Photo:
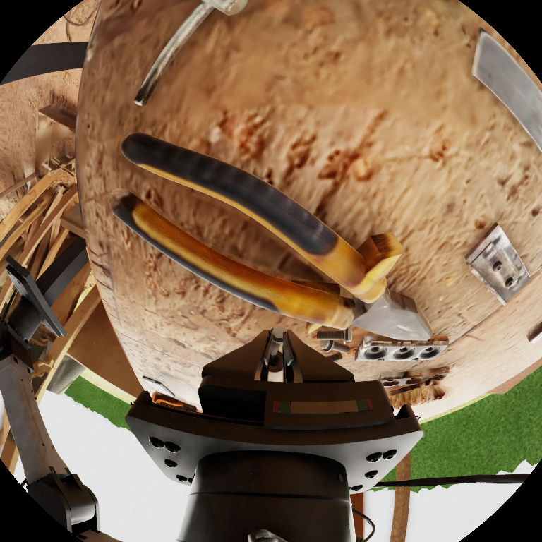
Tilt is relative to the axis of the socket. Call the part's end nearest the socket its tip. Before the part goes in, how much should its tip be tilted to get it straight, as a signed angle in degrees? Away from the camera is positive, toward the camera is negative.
+8.0°
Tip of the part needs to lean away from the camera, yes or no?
Yes
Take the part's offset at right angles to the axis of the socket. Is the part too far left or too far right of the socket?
left
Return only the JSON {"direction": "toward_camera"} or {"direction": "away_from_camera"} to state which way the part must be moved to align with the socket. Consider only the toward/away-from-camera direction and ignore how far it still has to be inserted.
{"direction": "toward_camera"}
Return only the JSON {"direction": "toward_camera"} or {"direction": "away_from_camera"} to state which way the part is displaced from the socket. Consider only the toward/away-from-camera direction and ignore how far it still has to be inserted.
{"direction": "away_from_camera"}
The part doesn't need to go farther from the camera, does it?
No, it doesn't.
